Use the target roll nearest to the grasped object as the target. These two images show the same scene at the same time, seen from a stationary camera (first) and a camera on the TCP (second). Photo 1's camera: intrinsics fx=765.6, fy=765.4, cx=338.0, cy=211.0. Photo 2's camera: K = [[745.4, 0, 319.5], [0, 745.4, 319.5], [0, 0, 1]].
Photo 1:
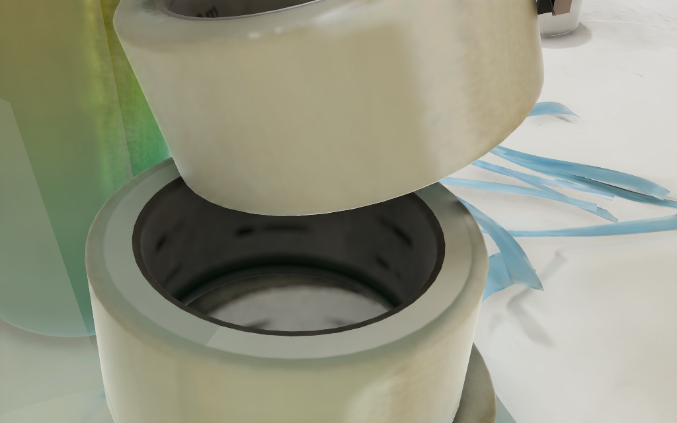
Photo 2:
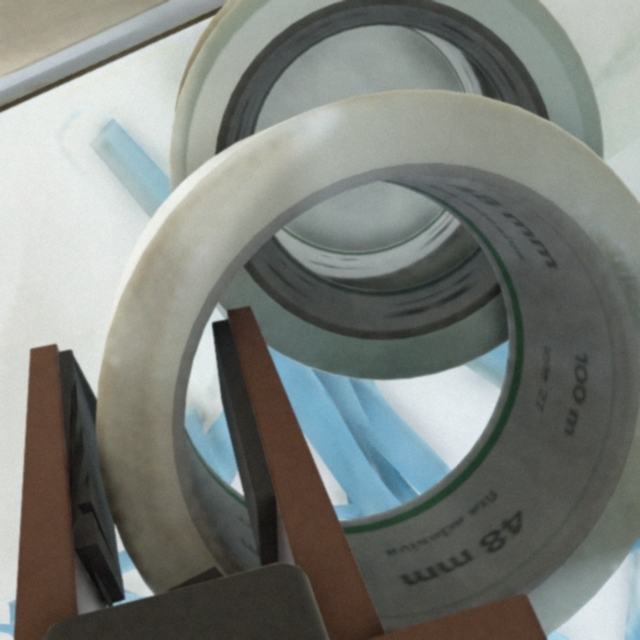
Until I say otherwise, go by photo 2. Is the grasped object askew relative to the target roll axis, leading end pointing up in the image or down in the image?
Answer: Down

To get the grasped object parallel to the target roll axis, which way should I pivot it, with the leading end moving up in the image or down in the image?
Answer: Up

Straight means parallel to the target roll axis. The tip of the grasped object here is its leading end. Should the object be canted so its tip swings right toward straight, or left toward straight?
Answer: Right

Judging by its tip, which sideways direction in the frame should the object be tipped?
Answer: Right

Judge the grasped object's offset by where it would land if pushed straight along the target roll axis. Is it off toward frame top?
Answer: No

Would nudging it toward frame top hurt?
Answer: No
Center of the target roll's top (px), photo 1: (291, 229)
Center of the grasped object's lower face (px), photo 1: (354, 104)
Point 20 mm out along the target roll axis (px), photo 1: (293, 164)
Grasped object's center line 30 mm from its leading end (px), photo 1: (327, 7)
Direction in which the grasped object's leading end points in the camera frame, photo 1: [0.26, 0.79, 0.56]
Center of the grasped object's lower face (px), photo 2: (349, 356)
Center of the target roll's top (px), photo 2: (381, 178)
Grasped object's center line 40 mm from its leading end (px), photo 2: (410, 405)
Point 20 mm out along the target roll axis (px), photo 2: (382, 186)
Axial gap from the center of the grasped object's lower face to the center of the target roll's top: 20.2 mm
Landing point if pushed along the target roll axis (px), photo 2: (351, 330)
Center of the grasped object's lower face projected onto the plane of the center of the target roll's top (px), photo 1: (349, 164)

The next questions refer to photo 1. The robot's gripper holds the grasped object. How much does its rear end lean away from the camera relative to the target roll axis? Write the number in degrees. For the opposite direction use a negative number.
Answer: -2

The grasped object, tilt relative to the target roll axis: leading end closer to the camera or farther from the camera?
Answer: Farther

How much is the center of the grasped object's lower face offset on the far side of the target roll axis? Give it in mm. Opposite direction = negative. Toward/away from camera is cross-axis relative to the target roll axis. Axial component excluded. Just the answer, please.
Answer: 36.0
